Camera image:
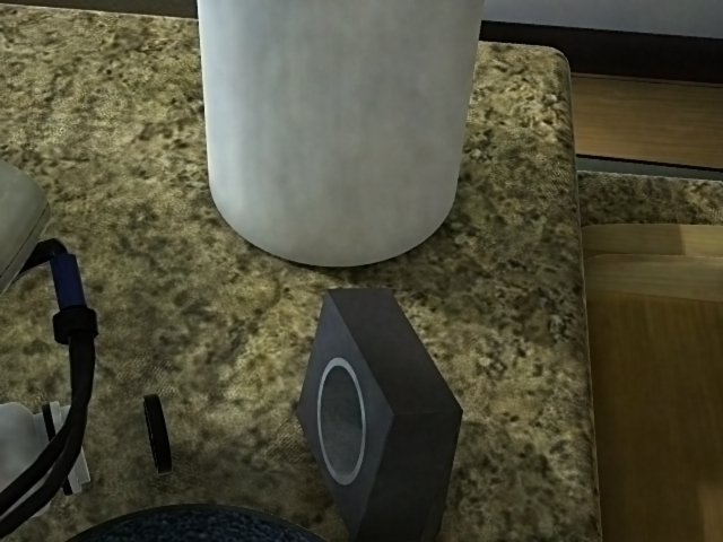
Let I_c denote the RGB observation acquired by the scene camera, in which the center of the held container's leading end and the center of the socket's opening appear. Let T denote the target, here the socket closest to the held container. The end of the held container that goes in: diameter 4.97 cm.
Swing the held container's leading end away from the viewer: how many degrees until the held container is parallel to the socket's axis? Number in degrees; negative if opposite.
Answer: 12
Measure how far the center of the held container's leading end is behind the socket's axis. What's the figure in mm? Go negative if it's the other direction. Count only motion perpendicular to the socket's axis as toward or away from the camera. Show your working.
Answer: Leading end at (80, 442), socket at (340, 420)
Gap along the axis ≈ 122.0 mm
Pushed straight in, it lands at (341, 425)
Its miss has a component of 1.1 px toward the viewer
Scale that way ≈ 0.8 px/mm
Offset = 1.1 / 0.8 = 1.4 mm
So: -1.4
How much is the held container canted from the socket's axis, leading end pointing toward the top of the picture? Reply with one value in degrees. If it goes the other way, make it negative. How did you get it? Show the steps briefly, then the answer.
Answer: Leading end at (80, 442)
30 mm back along its center line: (10, 462)
If it were straight, that would be at (8, 447)
The difference has a component of 15.3 px toward the bottom of the picture
At about 2.38 px/mm, that's 15.3 / 2.38 = 6.4 mm
Its back end leans asin(6.4 / 30) = 12° that way, so its leading end points toward the top of the picture
So: 12
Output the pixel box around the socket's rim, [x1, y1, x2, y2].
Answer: [320, 365, 362, 477]
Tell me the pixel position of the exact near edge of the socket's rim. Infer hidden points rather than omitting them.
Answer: (362, 419)
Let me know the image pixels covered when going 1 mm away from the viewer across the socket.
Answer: 0.8
